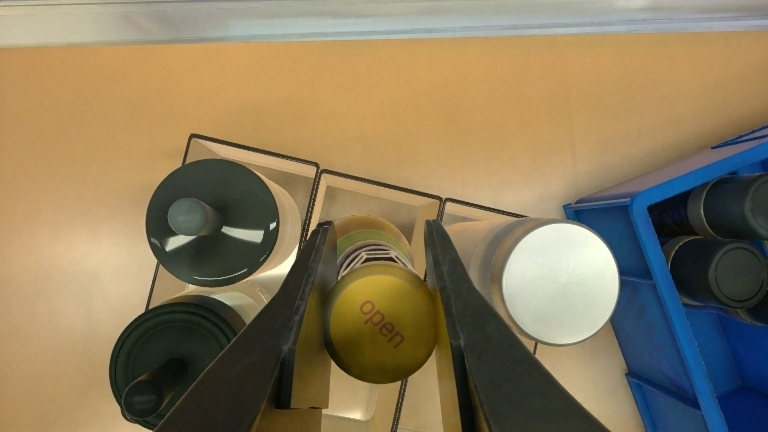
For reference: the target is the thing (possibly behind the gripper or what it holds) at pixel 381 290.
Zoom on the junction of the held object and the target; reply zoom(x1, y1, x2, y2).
zoom(270, 200, 480, 410)
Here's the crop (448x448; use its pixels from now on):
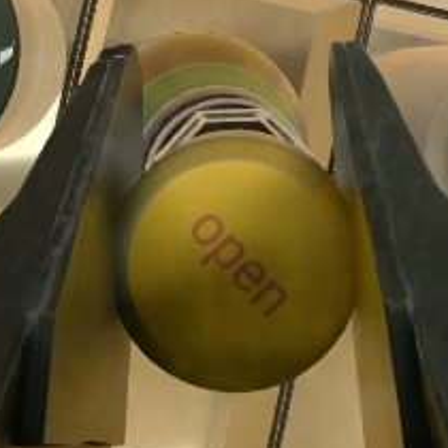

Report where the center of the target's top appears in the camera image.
(237, 192)

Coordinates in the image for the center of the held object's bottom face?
(236, 246)

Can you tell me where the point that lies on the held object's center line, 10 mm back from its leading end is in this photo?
(234, 262)

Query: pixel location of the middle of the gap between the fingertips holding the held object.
(230, 45)

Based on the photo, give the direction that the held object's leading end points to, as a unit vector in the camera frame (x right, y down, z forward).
[0.02, 0.02, 1.00]

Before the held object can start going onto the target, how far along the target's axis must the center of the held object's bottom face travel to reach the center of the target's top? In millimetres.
Hard to tell when looking along the axis: roughly 5 to 21 mm. A look from the side would help.

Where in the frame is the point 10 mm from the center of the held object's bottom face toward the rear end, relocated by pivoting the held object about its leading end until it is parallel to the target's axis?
(244, 261)

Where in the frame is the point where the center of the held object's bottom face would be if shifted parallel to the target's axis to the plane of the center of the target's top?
(226, 229)

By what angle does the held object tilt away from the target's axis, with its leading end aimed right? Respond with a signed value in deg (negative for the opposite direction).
+7

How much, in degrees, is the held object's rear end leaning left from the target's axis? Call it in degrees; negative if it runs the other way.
+7

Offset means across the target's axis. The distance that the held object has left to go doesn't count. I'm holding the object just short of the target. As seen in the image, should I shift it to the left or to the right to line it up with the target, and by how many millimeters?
To the right, 1.7 mm

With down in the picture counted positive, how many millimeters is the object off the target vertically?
5.6 mm

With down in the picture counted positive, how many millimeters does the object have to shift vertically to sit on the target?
-5.6 mm

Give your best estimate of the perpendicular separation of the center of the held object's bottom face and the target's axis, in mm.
5.9
